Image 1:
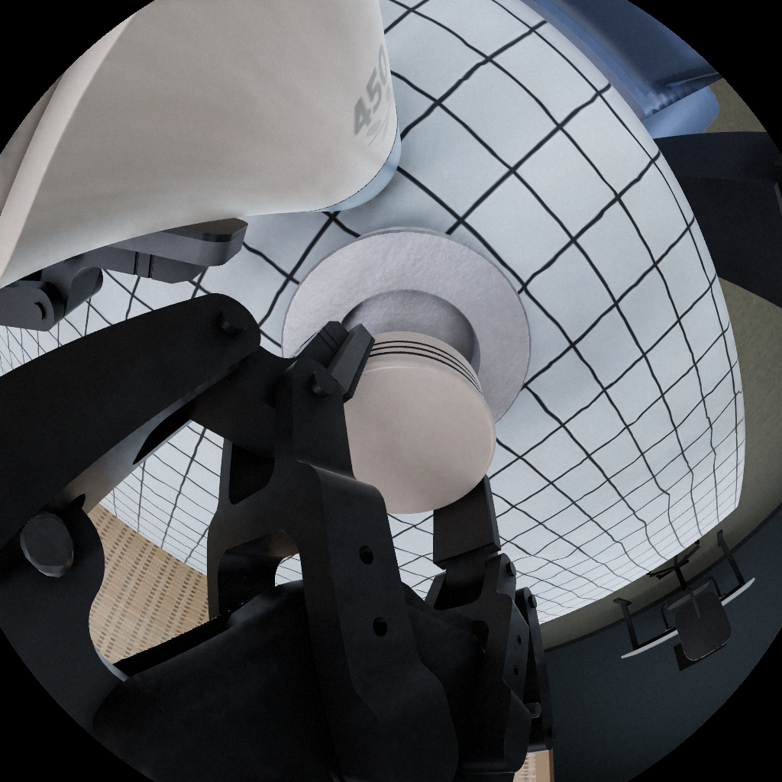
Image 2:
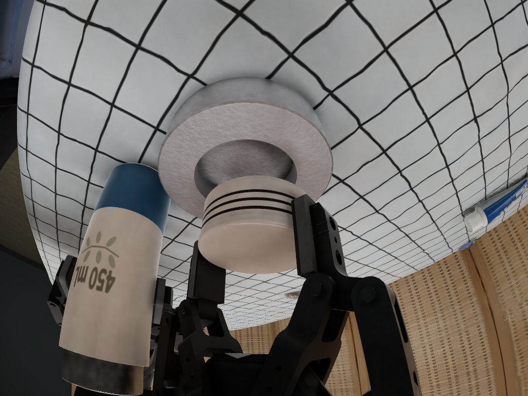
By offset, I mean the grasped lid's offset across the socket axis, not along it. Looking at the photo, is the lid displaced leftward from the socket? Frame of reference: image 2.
No
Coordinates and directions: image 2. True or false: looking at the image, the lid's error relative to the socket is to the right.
True
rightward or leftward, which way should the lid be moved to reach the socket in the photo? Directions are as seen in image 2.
leftward
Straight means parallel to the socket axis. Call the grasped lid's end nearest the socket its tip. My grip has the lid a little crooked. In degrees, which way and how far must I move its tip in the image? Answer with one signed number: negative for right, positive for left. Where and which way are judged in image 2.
4°
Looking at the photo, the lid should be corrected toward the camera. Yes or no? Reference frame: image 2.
Yes
